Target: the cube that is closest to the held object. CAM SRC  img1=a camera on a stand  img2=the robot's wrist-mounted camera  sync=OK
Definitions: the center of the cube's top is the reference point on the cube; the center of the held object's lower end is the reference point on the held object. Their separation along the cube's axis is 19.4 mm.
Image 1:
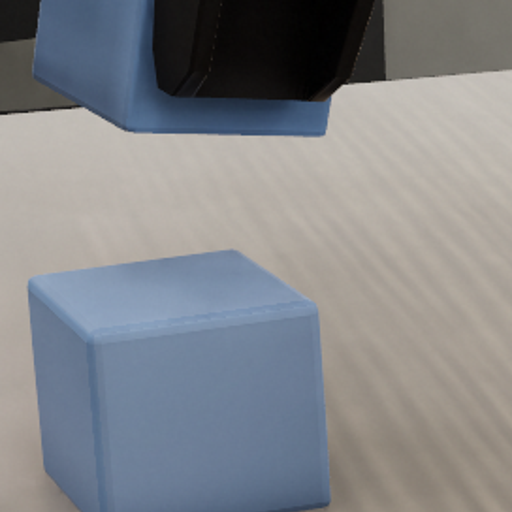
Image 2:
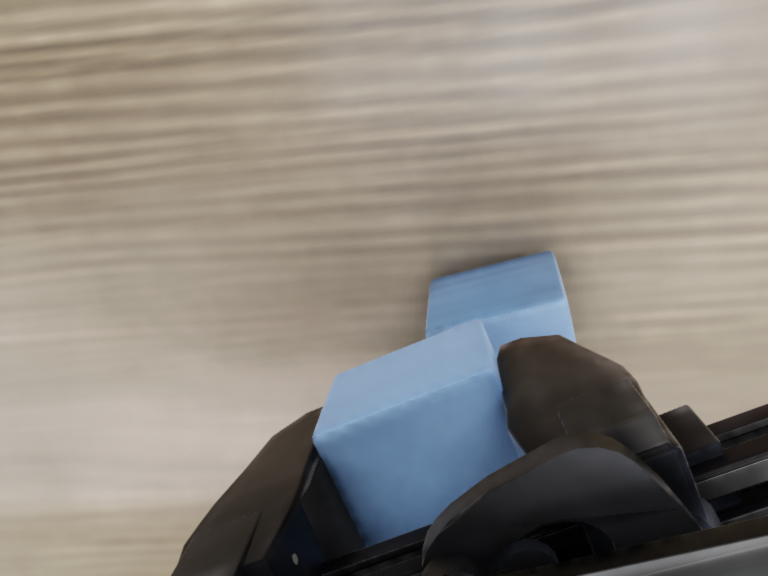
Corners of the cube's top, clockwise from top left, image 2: (423, 330), (567, 298), (593, 419), (457, 445)
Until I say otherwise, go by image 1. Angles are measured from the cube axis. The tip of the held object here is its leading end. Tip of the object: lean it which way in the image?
Right
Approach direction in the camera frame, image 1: [0.06, 0.96, 0.27]
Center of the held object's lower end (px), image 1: (176, 106)
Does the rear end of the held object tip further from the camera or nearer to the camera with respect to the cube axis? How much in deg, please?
0°
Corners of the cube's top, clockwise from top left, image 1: (23, 273), (240, 244), (320, 300), (86, 332)
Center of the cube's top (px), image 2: (509, 375)
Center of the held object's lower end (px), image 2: (435, 413)
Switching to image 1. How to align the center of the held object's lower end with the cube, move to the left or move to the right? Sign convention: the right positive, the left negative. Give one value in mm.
-2
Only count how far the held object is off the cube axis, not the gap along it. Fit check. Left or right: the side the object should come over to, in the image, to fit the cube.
Left
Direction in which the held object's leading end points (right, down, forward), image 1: [-0.13, 0.95, 0.27]
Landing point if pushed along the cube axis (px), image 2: (436, 362)
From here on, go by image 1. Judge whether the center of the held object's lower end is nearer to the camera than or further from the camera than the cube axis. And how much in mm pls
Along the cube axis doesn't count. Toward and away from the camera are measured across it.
Further, 15 mm
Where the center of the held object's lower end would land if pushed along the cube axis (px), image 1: (184, 254)
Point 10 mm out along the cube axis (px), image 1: (163, 207)
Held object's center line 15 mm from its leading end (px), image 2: (434, 449)
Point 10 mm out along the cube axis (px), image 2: (513, 401)
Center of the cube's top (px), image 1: (167, 286)
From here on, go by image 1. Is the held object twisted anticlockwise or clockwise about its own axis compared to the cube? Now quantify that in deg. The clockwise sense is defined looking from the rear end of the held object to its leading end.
Anticlockwise, 9°
